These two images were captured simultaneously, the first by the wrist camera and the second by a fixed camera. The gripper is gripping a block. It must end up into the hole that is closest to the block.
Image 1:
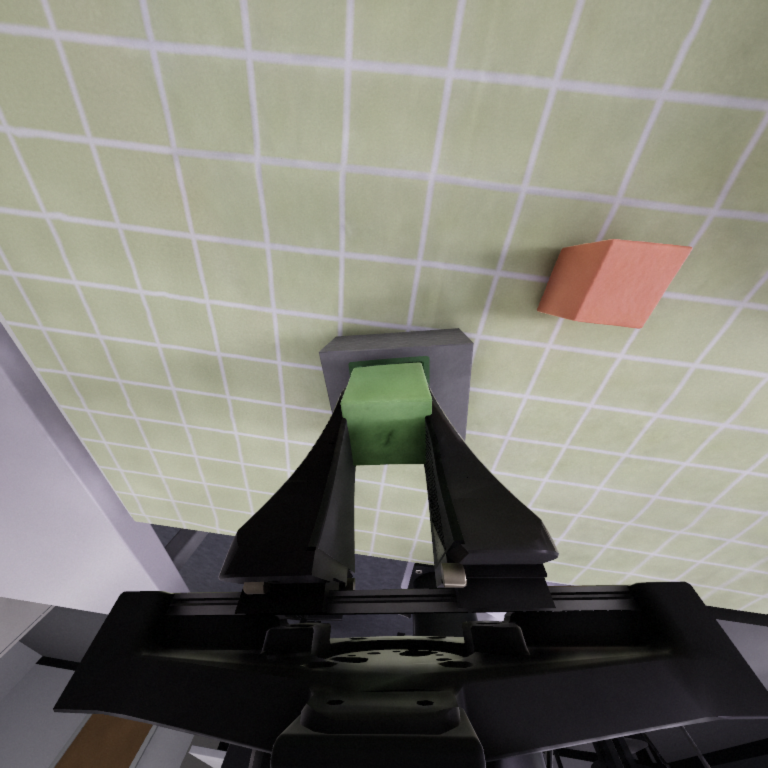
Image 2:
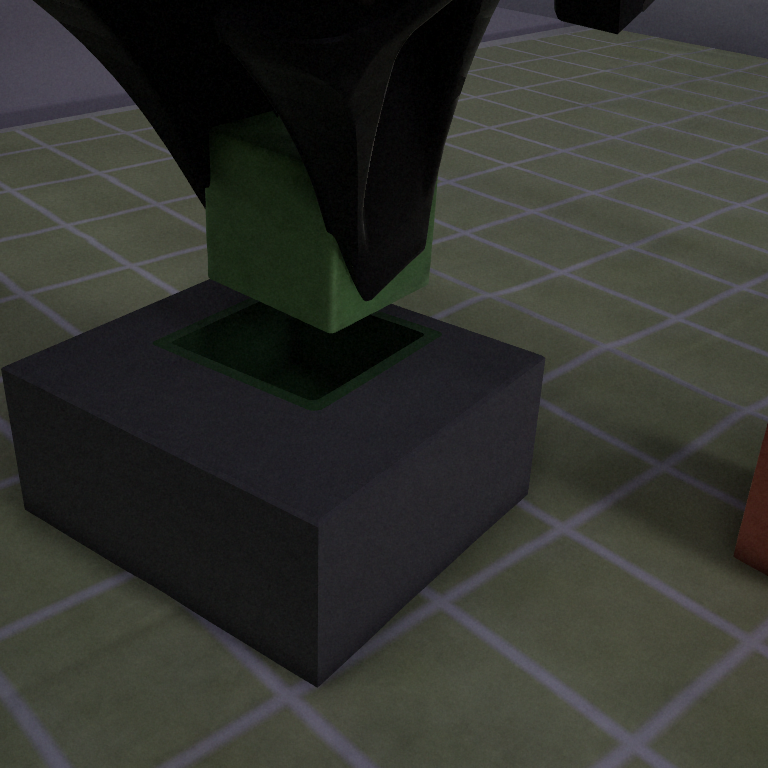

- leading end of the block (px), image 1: [388, 394]
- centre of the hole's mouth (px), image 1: [390, 394]
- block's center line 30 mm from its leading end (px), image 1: [388, 428]
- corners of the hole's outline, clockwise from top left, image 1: [352, 364], [424, 361], [424, 421], [361, 422]
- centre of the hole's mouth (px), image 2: [300, 338]
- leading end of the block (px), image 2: [320, 280]
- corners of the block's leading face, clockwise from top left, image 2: [205, 276], [311, 234], [430, 283], [329, 335]
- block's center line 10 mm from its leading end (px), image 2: [322, 238]
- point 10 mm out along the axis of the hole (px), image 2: [300, 297]
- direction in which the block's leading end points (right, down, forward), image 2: [-0.09, 0.85, 0.52]
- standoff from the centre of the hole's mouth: 12 mm
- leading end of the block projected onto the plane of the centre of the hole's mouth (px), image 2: [319, 328]
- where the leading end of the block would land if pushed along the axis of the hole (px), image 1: [389, 384]

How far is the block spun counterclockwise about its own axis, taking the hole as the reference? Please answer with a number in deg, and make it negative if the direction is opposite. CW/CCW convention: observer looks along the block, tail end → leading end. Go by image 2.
-1

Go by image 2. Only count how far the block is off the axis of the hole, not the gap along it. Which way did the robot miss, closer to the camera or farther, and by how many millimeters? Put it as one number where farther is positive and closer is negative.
+5 mm

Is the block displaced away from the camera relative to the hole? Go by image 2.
Yes

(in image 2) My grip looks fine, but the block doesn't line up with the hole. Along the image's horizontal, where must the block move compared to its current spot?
To the left of it.

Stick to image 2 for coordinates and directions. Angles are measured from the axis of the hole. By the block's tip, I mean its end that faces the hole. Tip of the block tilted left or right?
Left

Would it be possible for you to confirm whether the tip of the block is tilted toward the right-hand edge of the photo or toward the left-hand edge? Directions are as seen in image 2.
It is tilted toward the left-hand edge.

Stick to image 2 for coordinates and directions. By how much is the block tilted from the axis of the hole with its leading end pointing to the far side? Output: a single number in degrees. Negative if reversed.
2
